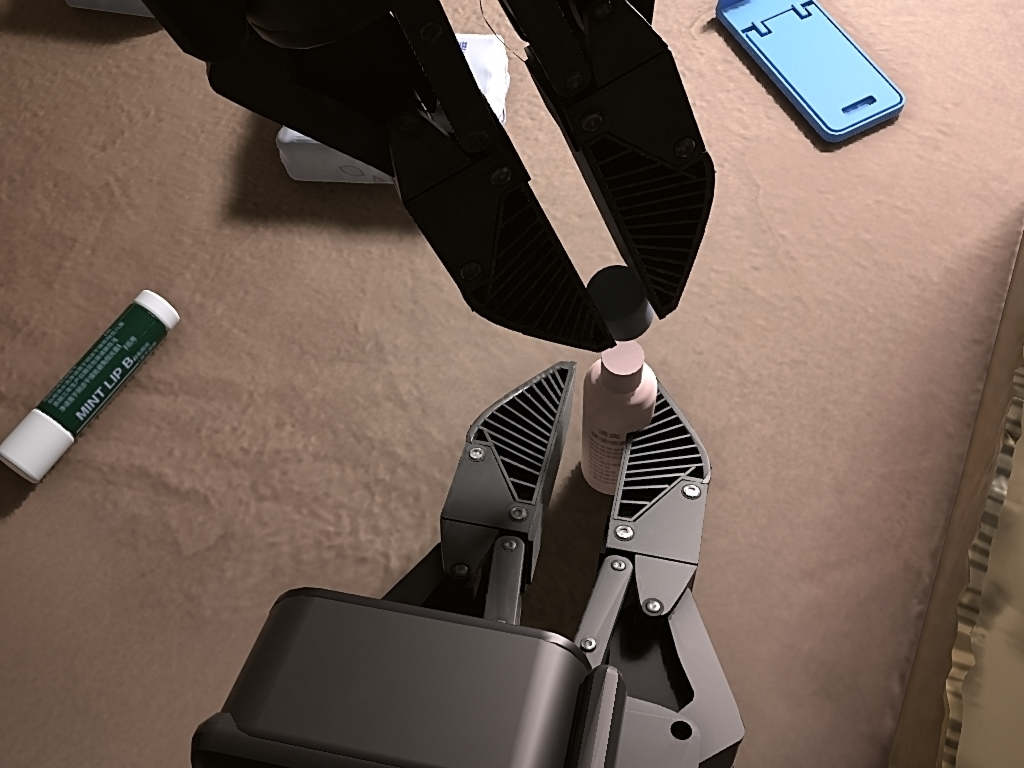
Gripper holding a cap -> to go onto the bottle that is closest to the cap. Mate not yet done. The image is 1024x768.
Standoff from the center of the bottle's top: 14.1 mm
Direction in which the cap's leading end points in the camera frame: [0.27, 0.36, 0.89]
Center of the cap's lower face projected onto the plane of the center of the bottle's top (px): (623, 344)
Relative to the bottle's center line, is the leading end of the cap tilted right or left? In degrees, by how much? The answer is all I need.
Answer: Right, 13 deg
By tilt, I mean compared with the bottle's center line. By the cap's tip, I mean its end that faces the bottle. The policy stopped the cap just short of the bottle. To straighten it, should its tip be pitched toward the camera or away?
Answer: Its tip should be pitched toward the camera.
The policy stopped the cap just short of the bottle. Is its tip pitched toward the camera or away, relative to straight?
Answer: Its tip is pitched away from the camera.
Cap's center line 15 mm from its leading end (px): (614, 290)
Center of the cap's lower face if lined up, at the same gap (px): (625, 328)
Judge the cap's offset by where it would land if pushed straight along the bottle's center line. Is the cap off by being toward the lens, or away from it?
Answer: Away from the lens, 3.8 mm.
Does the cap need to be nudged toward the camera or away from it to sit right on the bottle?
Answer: Toward it
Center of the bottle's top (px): (623, 356)
